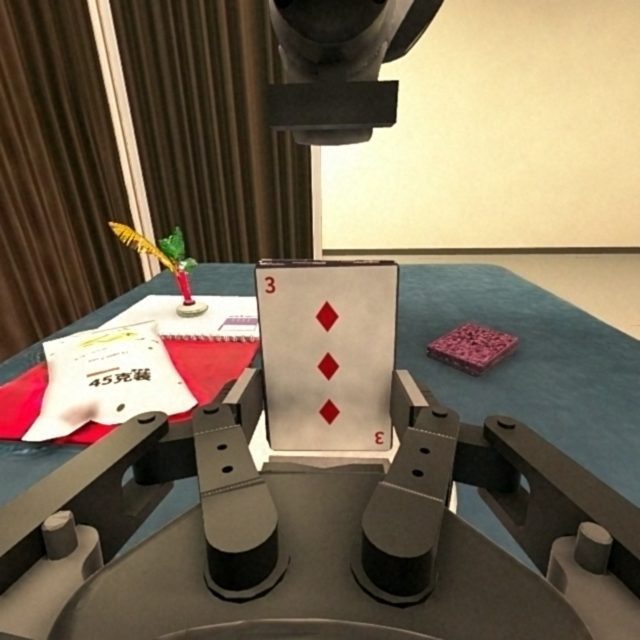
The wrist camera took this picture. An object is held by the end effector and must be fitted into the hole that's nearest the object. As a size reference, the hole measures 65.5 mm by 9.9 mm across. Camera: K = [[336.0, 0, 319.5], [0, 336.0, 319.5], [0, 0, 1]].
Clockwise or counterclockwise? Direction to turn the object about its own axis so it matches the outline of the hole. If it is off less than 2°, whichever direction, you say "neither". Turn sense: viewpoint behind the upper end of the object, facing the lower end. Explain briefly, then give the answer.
Across its lower end, its midline runs from (269, 447) to (389, 448)
Matched to the hole, that would run from (269, 446) to (389, 449)
So it's rolled about 1° counterclockwise
So: neither
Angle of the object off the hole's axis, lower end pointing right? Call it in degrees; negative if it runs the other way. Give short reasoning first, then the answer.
Lower end at (328, 447)
50 mm back along its center line: (327, 353)
If it were straight, that would be at (327, 358)
The difference has a component of 0.1 px left
At about 2.27 px/mm, that's 0.1 / 2.27 = 0.0 mm
Its upper end leans asin(0.0 / 50) = 0° that way
So: 0
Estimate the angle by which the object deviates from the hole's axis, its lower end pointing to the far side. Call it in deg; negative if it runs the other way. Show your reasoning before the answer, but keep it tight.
If it were straight, the object would be seen about 46° from end-on
It's seen about 52° from end-on
Its upper end leans 52 - 46 = 6° to the far side, so its lower end points to the near side
So: -6
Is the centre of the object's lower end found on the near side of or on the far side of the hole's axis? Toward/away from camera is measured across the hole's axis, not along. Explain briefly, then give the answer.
Lower end at (328, 447), hole at (329, 464)
Gap along the axis ≈ 14.3 mm
Pushed straight in, it lands at (328, 469)
Its miss has a component of 5.6 px to the near side
Scale that way ≈ 1.55 px/mm
Offset = 5.6 / 1.55 = 3.6 mm
So: Near side
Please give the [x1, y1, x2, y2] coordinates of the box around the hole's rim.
[268, 455, 395, 473]
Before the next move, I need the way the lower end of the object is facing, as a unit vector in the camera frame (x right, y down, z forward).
[0.02, 0.96, 0.29]
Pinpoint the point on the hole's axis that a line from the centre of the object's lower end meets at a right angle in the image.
(329, 442)
